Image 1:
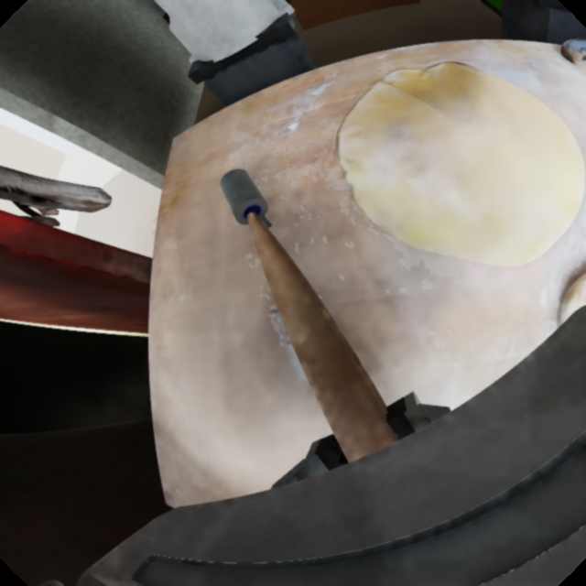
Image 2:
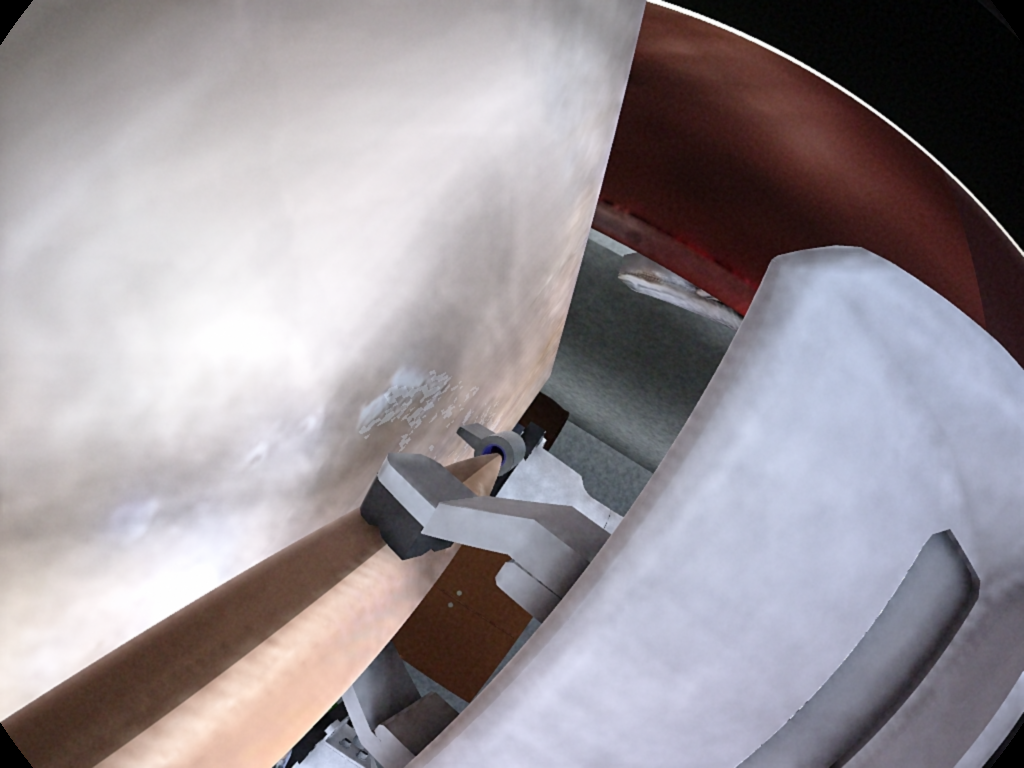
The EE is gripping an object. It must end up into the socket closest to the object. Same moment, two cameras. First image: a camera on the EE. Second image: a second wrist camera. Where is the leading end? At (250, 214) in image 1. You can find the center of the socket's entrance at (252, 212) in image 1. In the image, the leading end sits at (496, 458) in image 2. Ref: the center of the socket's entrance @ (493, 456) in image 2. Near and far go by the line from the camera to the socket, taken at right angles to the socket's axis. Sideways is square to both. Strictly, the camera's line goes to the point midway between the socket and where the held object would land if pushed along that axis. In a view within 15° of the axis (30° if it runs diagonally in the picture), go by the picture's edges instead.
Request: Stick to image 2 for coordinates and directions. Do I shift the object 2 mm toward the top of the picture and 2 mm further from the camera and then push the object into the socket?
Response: Not yet. Tilt the object's rear end 3.1° toward the top of the picture, pivoting on its leading end. Then make that move, and slide it straight in.
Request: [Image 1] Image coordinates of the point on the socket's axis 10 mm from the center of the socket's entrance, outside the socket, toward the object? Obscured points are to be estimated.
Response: (258, 222)
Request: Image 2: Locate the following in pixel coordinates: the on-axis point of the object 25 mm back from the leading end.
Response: (487, 466)
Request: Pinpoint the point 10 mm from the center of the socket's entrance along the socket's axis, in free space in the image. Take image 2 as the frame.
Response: (488, 458)
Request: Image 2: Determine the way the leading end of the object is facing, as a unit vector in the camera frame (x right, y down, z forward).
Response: [0.16, 0.00, 0.99]
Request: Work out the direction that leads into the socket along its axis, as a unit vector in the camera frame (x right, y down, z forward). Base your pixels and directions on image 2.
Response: [0.22, 0.03, 0.98]
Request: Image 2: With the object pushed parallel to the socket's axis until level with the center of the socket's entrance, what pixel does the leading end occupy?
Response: (498, 457)
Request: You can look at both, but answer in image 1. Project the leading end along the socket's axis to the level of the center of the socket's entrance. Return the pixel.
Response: (249, 211)
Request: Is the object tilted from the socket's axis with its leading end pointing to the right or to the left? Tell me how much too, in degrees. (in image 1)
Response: 1.1° right
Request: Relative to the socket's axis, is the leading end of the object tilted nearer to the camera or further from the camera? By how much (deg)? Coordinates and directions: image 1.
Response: 3.4° further
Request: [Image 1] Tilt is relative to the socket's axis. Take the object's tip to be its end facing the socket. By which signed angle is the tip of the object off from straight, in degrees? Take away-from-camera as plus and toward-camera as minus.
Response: +3.4°
